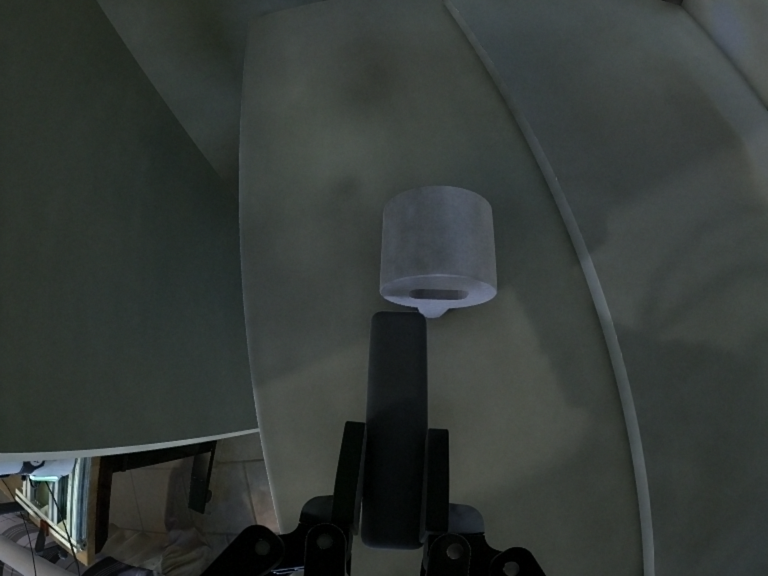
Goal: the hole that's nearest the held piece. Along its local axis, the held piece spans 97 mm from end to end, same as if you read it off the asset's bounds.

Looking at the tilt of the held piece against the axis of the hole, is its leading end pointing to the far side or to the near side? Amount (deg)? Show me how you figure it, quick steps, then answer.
If it were straight, the held piece would be seen about 77° from end-on
It's seen about 65° from end-on
Its tail end leans 77 - 65 = 12° to the near side, so its leading end points to the far side
Answer: far side, 12°

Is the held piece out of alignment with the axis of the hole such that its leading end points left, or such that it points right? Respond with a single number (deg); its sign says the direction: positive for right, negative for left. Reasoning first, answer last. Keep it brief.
Leading end at (398, 314)
50 mm back along its center line: (396, 431)
If it were straight, that would be at (394, 431)
The difference has a component of 3.7 px right
At about 2.51 px/mm, that's 3.7 / 2.51 = 1.5 mm
Its tail end leans asin(1.5 / 50) = 2° that way, so its leading end points left
Answer: -2

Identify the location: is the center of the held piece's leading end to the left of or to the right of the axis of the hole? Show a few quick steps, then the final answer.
Leading end at (398, 314), hole at (438, 294)
Gap along the axis ≈ 9.1 mm
Pushed straight in, it lands at (399, 293)
Its miss has a component of 39.1 px left
Scale that way ≈ 2.28 px/mm
Offset = 39.1 / 2.28 = 17.1 mm
Answer: left

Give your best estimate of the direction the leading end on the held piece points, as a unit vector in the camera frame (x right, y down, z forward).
[0.03, -0.87, 0.49]

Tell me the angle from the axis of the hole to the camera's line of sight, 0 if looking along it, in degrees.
74°

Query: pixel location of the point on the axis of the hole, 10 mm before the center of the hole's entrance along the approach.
(438, 317)

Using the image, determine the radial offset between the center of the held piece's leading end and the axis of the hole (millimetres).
17.1 mm
